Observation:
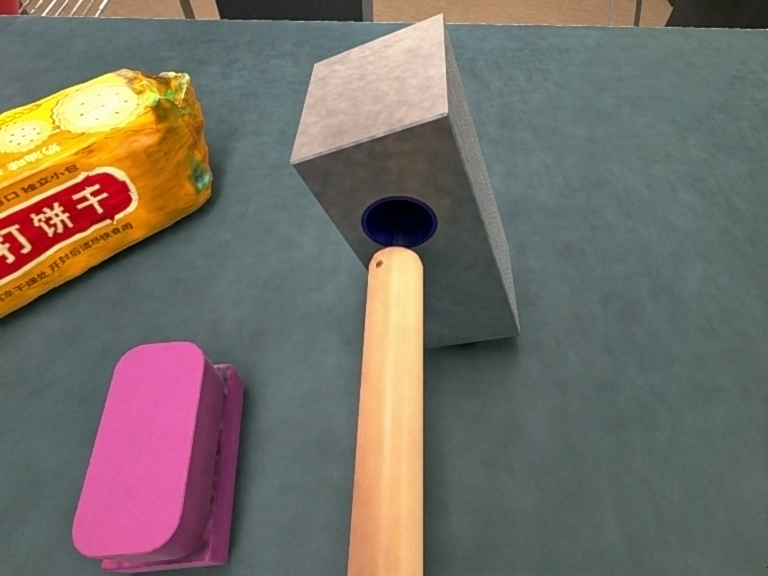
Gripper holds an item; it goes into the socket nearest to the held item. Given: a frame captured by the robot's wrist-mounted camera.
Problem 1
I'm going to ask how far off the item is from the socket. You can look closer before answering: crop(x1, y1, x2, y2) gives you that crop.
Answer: crop(300, 190, 580, 470)
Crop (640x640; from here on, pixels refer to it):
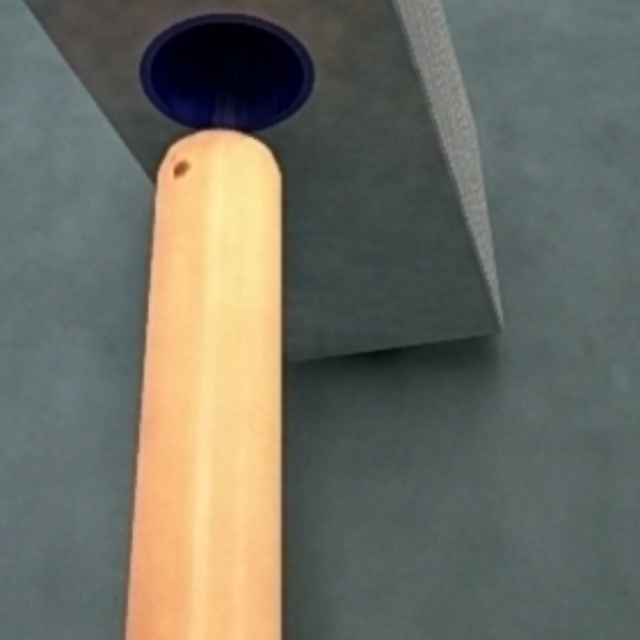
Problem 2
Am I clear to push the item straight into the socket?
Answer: Not yet. Swing the item's tail end 5° to the near side, pivoting on its leading end. Move the item 5.3 mm to the near side. Then push it straight in.
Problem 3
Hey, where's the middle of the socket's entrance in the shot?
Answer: [226, 77]
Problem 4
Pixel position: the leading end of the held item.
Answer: [220, 145]
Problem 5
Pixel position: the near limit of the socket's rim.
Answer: [229, 21]
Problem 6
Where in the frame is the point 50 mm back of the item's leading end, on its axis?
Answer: [205, 561]
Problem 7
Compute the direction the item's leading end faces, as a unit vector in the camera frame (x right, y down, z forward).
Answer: [0.04, -0.87, 0.49]
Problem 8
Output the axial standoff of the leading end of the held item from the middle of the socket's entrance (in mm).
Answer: 6.4 mm
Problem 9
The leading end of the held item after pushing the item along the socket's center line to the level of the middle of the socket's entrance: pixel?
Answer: [222, 106]
